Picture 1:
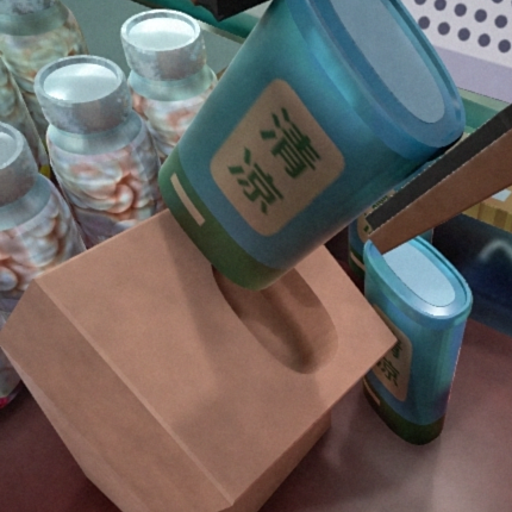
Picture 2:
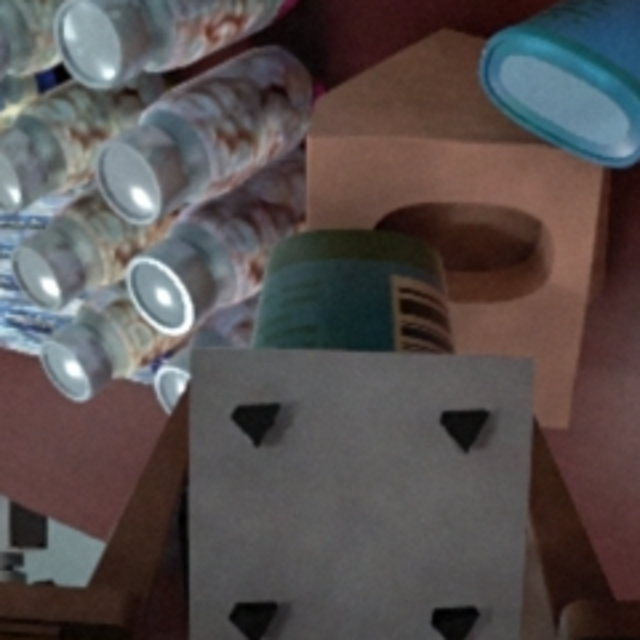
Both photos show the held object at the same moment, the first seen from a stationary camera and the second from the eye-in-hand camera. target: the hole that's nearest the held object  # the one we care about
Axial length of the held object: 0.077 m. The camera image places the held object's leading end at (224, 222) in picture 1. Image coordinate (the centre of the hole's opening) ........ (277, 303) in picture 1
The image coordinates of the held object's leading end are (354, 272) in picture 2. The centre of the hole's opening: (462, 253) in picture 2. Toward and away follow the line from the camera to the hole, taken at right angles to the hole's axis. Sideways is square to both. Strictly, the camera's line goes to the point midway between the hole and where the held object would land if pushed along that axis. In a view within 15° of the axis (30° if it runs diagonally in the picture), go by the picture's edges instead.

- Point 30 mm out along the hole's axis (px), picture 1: (336, 258)
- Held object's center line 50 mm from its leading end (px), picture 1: (315, 124)
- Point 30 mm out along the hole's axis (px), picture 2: (474, 306)
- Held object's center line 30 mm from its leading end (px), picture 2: (353, 341)
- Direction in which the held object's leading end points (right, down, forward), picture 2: [0.00, -0.60, 0.80]
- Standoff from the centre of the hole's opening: 7.5 mm
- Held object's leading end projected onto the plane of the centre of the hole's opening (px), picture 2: (355, 259)
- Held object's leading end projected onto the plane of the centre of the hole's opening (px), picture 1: (211, 234)
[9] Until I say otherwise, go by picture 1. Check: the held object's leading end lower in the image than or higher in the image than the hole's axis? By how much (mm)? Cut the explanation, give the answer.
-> Higher, 24.4 mm
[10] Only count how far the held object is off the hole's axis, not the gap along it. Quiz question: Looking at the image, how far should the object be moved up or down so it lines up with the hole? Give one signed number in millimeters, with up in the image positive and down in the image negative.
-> -24.4 mm
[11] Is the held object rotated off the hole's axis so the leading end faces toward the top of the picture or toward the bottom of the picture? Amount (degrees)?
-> 0 degrees
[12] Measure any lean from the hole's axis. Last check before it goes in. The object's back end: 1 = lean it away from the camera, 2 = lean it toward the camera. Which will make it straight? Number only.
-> 1
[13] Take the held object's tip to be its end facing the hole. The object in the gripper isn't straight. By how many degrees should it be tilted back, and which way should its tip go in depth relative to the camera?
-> 5°, tip toward the camera
